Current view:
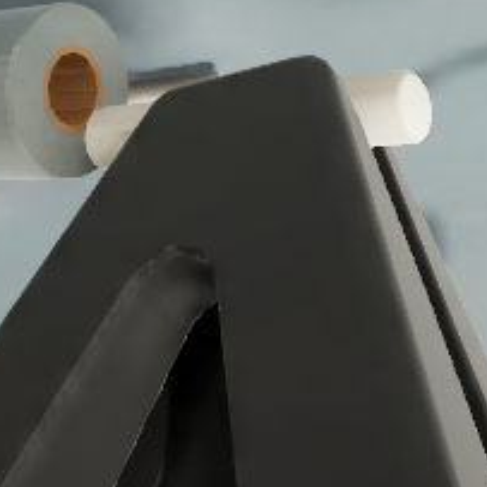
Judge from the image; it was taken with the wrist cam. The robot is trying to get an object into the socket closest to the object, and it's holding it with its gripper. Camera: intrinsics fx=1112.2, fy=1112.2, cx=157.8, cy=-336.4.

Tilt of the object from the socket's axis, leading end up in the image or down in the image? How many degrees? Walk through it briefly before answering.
Leading end at (100, 138)
20 mm back along its center line: (314, 115)
If it were straight, that would be at (308, 135)
The difference has a component of 19.0 px up in the image
At about 15.63 px/mm, that's 19.0 / 15.63 = 1.2 mm
Its back end leans asin(1.2 / 20) = 3° that way, so its leading end points down in the image
Answer: 3° down
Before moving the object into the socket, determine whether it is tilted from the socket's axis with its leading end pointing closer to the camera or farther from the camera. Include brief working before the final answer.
If it were straight, the object would be seen about 46° from end-on
It's seen about 49° from end-on
Its back end leans 49 - 46 = 3° farther from the camera, so its leading end points closer to the camera
Answer: closer
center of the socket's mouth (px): (73, 88)
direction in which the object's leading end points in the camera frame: [-0.78, 0.31, 0.54]
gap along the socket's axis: 2.9 mm
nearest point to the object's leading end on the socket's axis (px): (98, 87)
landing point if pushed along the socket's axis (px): (74, 139)
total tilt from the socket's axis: 5°
